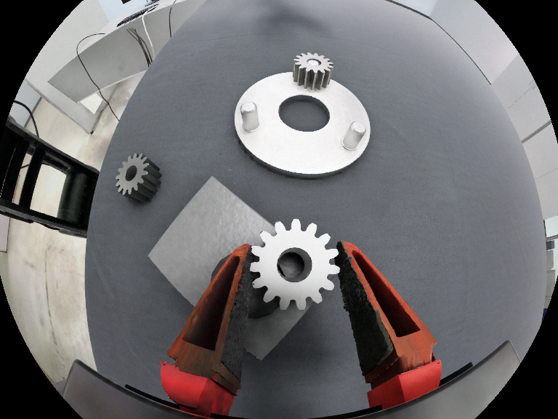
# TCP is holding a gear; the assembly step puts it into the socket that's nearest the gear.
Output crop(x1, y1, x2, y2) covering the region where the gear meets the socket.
crop(160, 140, 420, 400)
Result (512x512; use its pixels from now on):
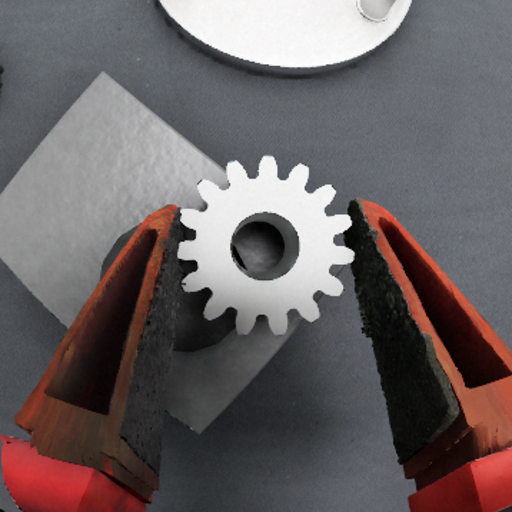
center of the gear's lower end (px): x=258, y=246
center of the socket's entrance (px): x=172, y=293
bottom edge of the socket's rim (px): x=173, y=366
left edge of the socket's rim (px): x=98, y=288
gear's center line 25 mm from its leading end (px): x=265, y=246
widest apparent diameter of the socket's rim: 154 px
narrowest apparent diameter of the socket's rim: 146 px
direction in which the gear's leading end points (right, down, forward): [0.00, 0.28, 0.96]
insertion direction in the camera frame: [0.00, 0.25, 0.97]

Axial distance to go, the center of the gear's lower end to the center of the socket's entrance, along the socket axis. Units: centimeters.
Unclear from nearly end-on: roughly 0.00 to 0.40 cm. A side view would help.
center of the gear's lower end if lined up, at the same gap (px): x=171, y=294

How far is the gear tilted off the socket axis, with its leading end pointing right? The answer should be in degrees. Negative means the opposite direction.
0

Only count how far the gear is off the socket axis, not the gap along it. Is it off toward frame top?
Yes

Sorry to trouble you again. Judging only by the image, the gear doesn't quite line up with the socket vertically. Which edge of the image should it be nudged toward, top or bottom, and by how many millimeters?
Bottom, 14.3 mm

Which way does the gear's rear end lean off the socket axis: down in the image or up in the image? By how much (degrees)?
up, 2°
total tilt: 2°
